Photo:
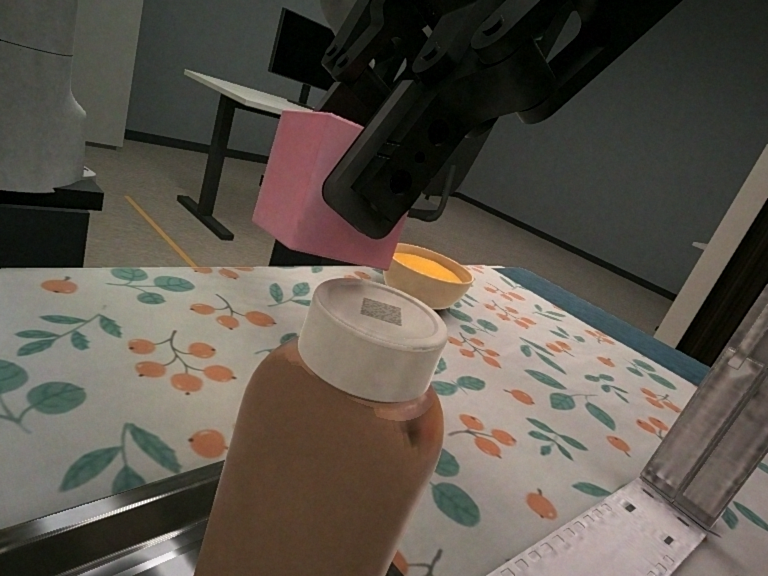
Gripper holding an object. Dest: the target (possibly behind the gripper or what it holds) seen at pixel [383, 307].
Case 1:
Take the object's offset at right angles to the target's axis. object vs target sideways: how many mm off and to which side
25 mm, left

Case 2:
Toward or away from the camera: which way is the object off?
Away from the camera

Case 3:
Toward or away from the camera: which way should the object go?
Toward the camera

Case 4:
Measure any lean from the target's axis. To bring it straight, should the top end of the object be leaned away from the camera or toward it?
Lean it 10 degrees toward the camera.

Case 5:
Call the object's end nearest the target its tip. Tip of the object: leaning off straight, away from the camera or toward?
Toward
